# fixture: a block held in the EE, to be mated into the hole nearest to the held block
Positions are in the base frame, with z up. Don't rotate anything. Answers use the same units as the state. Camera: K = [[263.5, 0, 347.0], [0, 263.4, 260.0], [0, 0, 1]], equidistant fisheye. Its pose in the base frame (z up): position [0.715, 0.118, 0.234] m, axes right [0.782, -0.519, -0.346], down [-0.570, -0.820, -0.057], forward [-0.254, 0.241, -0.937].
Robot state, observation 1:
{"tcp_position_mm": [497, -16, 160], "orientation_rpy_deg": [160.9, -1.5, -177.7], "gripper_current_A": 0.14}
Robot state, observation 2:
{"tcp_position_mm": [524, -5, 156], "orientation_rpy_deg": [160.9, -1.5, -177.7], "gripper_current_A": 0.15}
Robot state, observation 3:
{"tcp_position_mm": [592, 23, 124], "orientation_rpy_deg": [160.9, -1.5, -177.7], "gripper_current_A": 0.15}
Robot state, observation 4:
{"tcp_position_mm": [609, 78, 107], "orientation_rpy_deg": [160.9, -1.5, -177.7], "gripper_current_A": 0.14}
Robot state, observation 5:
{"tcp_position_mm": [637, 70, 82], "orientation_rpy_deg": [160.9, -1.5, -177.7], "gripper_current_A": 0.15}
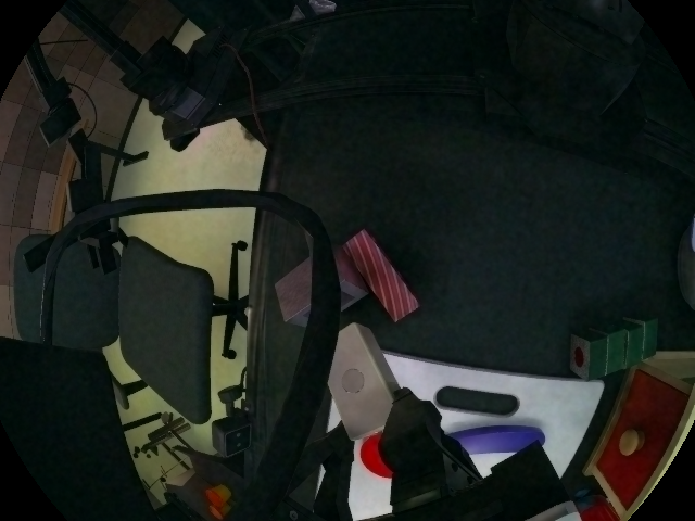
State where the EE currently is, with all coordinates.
[637, 70, 82]
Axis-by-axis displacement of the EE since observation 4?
[28, -8, -25]
